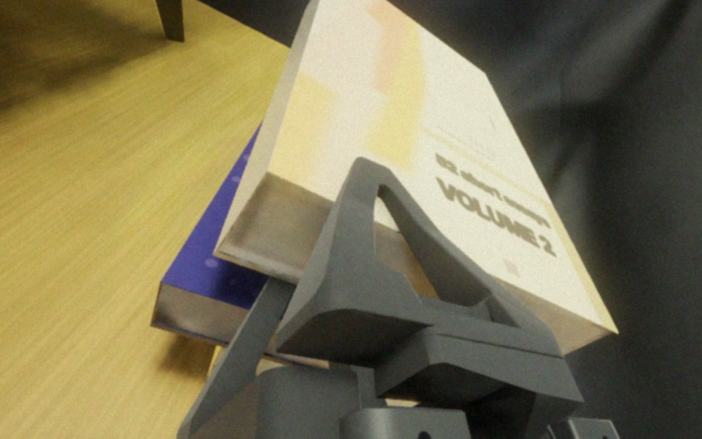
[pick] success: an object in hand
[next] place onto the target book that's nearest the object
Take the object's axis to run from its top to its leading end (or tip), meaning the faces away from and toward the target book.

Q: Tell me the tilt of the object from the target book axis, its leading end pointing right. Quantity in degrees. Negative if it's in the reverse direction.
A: -9.3
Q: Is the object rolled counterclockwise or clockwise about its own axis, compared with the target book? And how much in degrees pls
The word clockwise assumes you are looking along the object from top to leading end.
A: 5.8° counterclockwise
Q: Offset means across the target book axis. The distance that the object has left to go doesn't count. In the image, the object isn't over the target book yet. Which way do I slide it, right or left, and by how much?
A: Right, 3.0 mm
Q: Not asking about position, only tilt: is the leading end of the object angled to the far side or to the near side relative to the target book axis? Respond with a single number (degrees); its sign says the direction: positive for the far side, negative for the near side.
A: 0.7
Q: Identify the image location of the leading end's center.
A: (393, 144)
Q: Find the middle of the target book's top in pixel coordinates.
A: (382, 170)
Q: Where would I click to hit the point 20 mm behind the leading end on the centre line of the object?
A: (411, 124)
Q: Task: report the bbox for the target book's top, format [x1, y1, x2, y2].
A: [158, 55, 541, 401]
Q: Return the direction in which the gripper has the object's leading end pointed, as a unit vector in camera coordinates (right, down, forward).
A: [-0.57, 0.62, 0.54]
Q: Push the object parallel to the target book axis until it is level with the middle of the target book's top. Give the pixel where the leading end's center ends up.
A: (378, 169)
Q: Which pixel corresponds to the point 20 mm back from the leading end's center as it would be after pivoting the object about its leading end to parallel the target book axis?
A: (407, 121)
